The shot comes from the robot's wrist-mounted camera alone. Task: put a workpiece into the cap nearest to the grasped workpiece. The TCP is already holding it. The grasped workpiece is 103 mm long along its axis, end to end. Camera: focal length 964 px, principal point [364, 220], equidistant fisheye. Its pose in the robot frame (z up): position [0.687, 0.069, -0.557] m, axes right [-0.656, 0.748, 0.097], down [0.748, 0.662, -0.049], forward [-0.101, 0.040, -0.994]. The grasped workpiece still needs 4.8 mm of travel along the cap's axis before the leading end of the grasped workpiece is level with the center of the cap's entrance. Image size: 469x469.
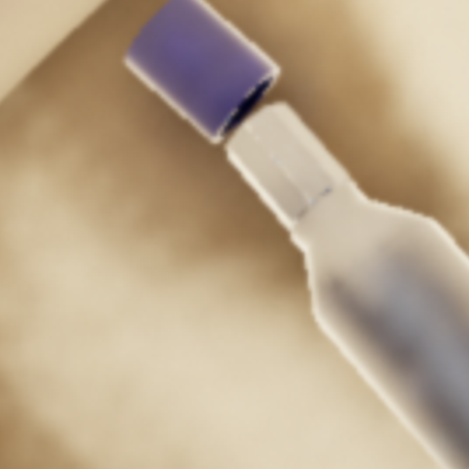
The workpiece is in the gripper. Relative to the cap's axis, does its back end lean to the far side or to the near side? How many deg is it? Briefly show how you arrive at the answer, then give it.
If it were straight, the workpiece would be seen about 84° from end-on
It's seen about 69° from end-on
Its back end leans 84 - 69 = 15° to the near side, so its leading end points to the far side
Final answer: 15° to the near side
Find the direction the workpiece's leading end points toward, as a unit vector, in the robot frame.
[-0.15, -0.96, -0.24]
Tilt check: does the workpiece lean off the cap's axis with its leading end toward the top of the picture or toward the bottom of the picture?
up
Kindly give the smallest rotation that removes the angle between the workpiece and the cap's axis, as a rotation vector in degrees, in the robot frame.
[-14, 0, 9]
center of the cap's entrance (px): [246, 105]
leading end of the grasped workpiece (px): [256, 129]
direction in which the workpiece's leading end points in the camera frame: [-0.64, -0.73, 0.22]
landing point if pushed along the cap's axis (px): [236, 111]
